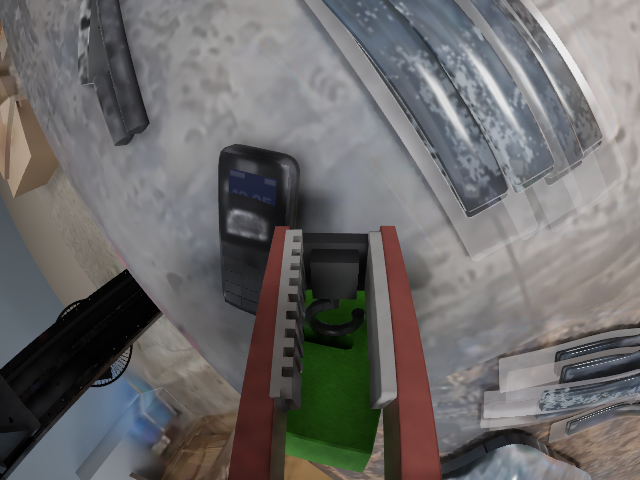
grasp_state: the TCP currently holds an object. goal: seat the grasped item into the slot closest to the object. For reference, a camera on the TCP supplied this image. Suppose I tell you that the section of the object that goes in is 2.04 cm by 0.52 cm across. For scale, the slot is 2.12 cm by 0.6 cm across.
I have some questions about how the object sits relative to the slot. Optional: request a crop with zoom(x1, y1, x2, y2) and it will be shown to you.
zoom(270, 190, 450, 370)
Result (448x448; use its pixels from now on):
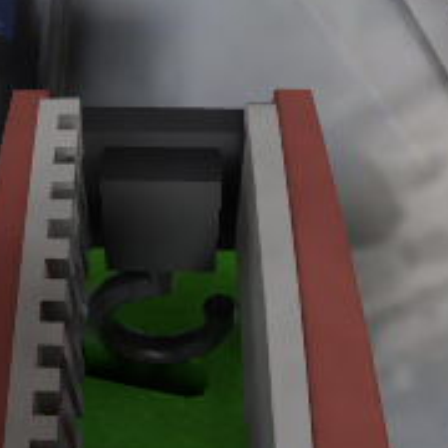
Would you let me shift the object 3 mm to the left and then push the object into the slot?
Not yet. Swing the object's back end 2.1° away from the viewer, pivoting on its leading end. Roll it 12.7° clockwise, as seen from its back end. Then make that move, and guide it straight in.
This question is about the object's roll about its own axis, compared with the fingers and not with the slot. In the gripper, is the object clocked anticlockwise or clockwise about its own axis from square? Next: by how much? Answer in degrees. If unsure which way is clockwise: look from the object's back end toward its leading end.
Clockwise, 1.7°
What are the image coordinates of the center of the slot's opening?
[138, 369]
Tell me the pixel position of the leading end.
[160, 358]
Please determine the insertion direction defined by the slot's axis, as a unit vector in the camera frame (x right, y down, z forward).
[0.05, 0.79, 0.61]
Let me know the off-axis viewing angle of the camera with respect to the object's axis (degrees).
32.7°
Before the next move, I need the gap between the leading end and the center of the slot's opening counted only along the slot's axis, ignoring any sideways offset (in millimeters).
3 mm
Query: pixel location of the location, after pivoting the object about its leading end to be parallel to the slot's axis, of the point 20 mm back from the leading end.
[157, 266]
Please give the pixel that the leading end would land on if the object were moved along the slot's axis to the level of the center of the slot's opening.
[160, 369]
